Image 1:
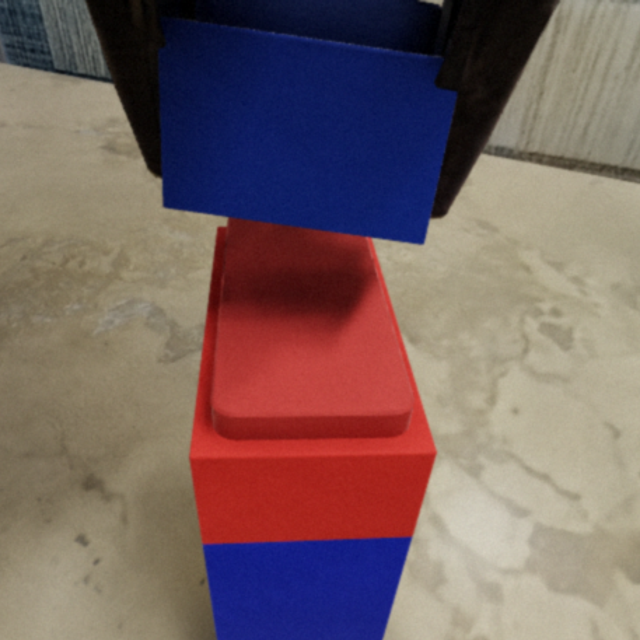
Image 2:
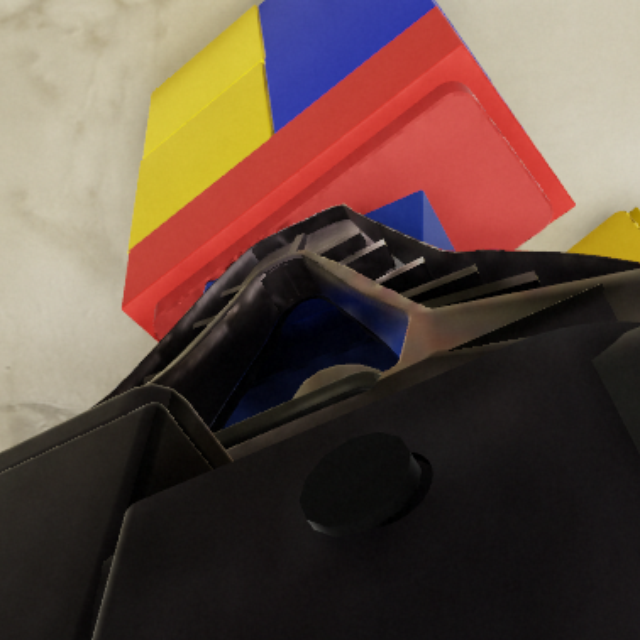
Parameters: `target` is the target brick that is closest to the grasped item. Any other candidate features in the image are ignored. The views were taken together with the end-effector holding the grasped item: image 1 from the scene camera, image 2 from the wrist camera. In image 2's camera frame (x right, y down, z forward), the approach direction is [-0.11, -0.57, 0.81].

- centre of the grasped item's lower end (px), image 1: (306, 196)
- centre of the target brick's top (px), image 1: (303, 289)
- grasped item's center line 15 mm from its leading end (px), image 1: (318, 78)
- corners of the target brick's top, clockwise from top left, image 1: (227, 209), (361, 212), (421, 413), (207, 416)
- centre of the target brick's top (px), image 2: (350, 273)
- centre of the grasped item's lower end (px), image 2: (366, 329)
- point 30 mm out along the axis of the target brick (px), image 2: (379, 393)
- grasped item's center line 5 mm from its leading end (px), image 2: (364, 351)
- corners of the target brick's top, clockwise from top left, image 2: (142, 327), (464, 81), (563, 218), (258, 429)
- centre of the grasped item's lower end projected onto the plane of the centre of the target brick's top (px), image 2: (352, 273)
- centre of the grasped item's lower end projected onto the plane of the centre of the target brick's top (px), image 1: (302, 290)
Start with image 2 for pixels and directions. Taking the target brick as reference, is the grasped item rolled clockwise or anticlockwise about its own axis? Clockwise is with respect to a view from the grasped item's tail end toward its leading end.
clockwise
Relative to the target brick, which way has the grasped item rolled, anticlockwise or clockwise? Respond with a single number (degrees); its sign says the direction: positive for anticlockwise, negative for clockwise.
-9
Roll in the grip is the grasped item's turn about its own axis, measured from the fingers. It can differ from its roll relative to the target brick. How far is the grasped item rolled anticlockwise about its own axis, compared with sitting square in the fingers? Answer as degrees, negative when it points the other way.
0
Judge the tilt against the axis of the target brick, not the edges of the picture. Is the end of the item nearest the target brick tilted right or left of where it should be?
right
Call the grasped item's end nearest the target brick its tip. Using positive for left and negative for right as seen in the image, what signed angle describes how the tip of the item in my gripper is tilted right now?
-10°
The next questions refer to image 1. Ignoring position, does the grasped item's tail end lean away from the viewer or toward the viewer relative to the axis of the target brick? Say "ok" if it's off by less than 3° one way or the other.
away
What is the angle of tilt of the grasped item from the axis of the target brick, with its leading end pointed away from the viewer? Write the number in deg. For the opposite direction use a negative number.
-10
